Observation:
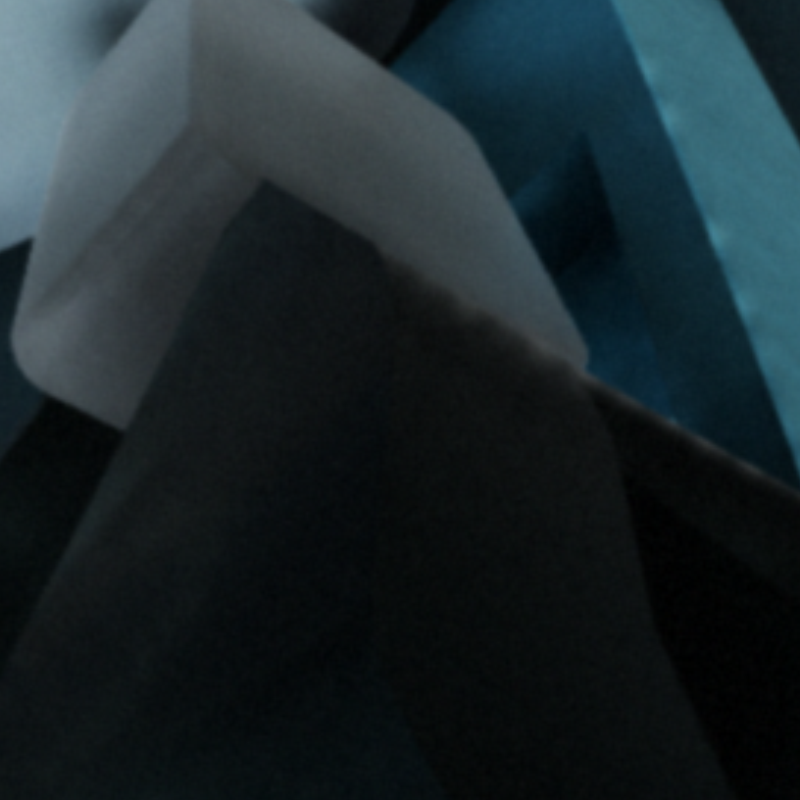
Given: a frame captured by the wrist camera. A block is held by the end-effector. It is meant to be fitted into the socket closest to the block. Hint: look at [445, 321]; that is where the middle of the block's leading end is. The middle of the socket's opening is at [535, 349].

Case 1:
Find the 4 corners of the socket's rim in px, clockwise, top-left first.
[429, 273], [584, 126], [684, 451], [465, 608]
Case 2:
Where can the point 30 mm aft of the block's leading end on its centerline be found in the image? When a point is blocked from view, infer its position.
[167, 156]
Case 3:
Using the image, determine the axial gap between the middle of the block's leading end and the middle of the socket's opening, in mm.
11 mm
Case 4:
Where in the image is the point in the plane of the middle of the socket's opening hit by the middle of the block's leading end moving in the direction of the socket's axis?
[534, 371]
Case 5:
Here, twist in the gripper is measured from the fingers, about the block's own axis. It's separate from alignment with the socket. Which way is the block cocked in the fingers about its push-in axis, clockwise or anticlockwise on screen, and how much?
anticlockwise, 9°
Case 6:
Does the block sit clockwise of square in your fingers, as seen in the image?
No
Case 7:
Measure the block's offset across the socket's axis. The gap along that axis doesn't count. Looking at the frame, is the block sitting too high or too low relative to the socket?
Too low
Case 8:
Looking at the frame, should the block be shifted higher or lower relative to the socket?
Higher
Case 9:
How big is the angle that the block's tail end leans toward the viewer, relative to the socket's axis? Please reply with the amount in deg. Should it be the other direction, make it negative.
2
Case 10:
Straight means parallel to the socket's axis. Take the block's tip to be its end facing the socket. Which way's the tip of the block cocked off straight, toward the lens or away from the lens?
Away
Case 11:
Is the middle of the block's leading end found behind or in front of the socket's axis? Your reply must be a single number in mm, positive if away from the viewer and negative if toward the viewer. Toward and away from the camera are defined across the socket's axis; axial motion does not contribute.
-2
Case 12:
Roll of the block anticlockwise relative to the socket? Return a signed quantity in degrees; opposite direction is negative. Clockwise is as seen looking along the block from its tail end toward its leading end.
10
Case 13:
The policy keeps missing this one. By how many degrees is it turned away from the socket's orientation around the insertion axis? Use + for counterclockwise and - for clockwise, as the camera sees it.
10°
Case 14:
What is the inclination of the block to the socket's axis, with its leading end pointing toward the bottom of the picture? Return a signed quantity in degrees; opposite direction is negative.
0
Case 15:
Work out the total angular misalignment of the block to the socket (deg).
2°
